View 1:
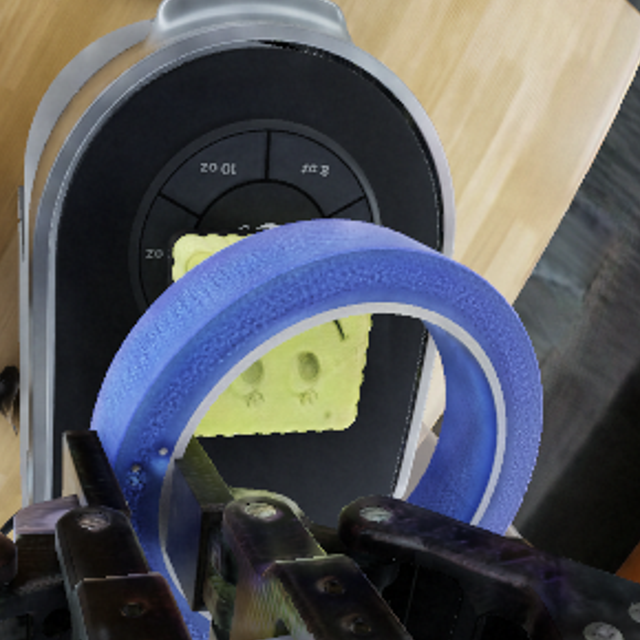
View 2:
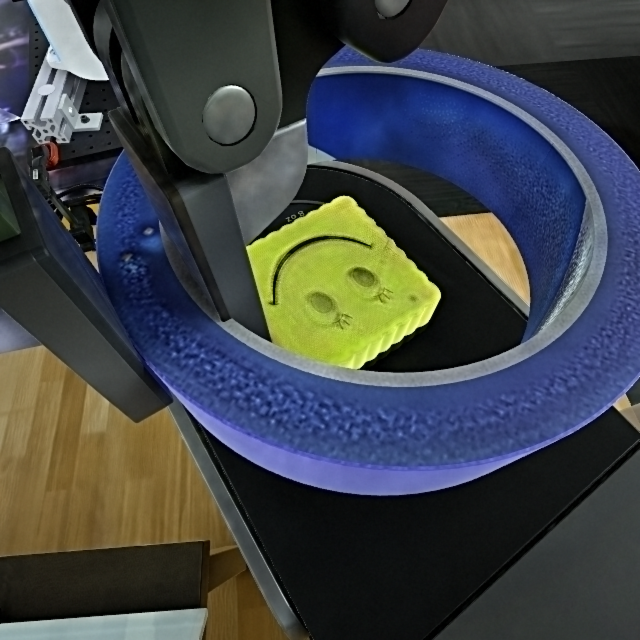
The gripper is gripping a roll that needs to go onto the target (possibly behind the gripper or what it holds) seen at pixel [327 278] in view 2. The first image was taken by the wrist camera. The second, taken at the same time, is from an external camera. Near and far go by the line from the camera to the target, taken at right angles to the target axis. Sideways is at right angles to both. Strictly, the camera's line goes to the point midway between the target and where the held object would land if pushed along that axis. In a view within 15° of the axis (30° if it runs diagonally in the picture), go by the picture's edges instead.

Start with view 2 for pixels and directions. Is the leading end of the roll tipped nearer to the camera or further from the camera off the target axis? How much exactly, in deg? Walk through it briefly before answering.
If it were straight, the roll would be seen about 35° from end-on
It's seen about 39° from end-on
Its rear end leans 39 - 35 = 4° further from the camera, so its leading end points nearer to the camera
=> 4° nearer
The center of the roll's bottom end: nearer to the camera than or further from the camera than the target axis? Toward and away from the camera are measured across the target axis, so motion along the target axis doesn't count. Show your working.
View 2: leading end at (365, 263), target at (327, 278)
View 1: leading end at (304, 437), target at (277, 347)
Let g be the gap along the axis, d the offset away from view 2's camera, and s the offset to the right in view 2
s ≈ 9.7 mm
In view 2 it looks 3.6 mm out along the axis: 0.54 g + 0.84 d - 0.06 s = 3.6
In view 1 it looks -7.2 mm across the axis (right is positive): 0.98 d + 0.19 s = -7.2
Solving: g = 22.1 mm, d = -9.2 mm
=> nearer
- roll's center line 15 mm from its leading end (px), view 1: (329, 468)
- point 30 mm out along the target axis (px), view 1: (317, 402)
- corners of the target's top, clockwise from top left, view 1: (184, 250), (383, 249), (355, 430), (170, 440)
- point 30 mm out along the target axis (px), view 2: (328, 208)
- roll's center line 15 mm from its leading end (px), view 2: (372, 218)
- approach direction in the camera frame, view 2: [0.01, 0.45, 0.89]
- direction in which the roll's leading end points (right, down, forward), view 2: [-0.01, 0.51, 0.86]
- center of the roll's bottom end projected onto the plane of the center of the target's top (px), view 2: (358, 307)
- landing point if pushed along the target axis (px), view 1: (277, 395)
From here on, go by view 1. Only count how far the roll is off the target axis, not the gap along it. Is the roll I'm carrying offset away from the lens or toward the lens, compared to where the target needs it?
It's offset away from the lens.
